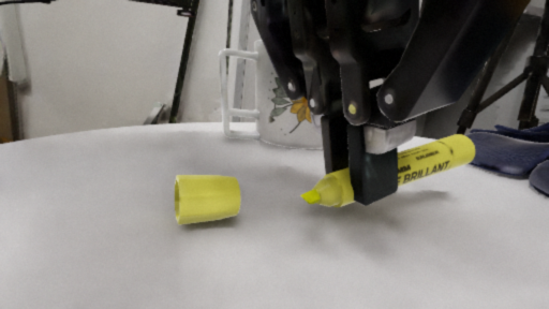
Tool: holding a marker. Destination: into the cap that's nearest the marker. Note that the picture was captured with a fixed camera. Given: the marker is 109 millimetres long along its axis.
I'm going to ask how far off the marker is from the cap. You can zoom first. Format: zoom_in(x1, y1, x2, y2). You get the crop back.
zoom_in(170, 60, 370, 260)
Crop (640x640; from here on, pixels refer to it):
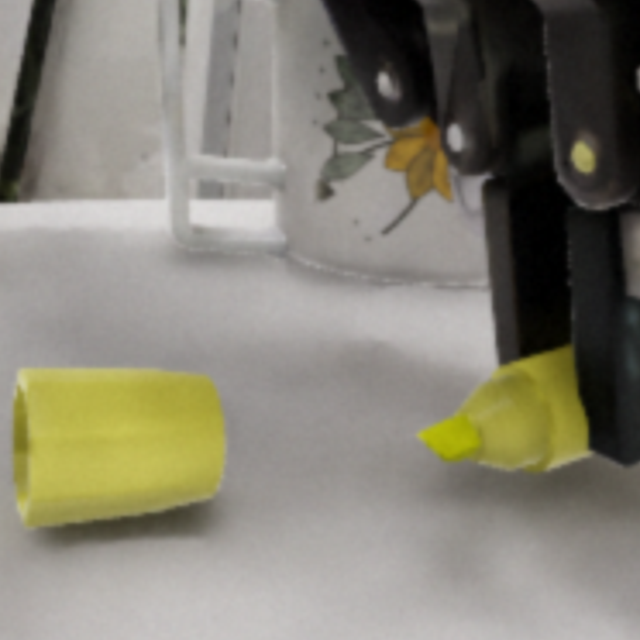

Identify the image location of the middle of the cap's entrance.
(206, 436)

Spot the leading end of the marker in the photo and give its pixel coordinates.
(424, 445)

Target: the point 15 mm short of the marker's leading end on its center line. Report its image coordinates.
(512, 417)

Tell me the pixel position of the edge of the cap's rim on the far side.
(190, 437)

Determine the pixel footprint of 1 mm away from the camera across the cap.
2.3

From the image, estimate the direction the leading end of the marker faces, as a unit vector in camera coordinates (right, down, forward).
[-0.88, 0.21, -0.42]

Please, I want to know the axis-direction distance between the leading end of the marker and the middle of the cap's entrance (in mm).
29.1

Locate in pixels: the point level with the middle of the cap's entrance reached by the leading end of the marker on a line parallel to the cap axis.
(221, 460)

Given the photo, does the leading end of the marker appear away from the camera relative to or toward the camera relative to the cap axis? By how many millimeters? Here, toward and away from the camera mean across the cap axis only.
5.8 mm toward

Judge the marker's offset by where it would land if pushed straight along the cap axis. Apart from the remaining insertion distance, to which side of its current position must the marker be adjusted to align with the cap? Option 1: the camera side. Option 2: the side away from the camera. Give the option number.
2

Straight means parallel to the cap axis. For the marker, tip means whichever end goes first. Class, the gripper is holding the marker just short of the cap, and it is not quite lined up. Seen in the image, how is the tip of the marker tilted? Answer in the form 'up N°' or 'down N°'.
down 12°

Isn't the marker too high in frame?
No

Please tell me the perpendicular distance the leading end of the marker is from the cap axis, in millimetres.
6.6
